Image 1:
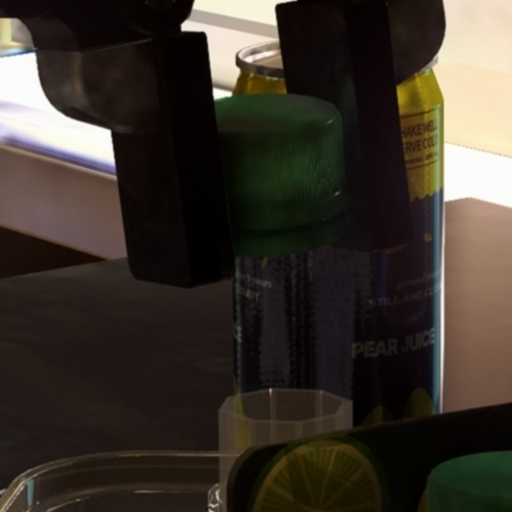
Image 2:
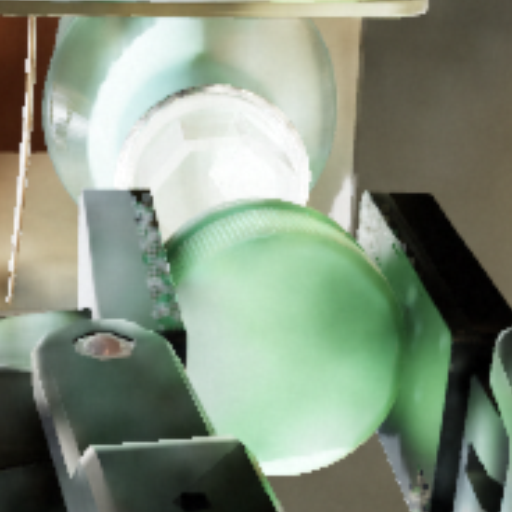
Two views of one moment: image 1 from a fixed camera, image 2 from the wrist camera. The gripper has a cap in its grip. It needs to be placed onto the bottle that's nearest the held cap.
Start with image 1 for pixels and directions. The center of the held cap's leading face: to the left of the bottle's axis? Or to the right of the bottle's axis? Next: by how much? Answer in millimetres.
3.0 mm left

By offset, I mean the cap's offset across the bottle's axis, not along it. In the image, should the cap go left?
No

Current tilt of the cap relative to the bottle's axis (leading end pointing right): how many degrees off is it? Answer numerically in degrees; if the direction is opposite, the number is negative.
2

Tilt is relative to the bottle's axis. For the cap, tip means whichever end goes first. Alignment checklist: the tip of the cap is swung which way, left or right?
right

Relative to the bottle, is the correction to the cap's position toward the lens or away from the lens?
Toward the lens

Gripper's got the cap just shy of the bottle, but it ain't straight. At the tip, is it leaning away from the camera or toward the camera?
Away
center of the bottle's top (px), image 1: [285, 405]
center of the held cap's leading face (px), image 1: [263, 233]
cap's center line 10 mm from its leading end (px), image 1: [260, 170]
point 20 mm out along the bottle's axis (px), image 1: [284, 278]
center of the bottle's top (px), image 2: [221, 215]
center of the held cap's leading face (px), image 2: [252, 308]
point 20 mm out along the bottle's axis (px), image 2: [235, 260]
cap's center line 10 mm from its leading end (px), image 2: [268, 334]
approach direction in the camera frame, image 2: [0.01, -0.32, 0.95]
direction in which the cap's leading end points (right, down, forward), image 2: [-0.05, -0.28, 0.96]
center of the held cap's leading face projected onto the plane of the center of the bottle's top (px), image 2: [232, 243]
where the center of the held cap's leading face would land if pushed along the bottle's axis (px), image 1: [265, 401]
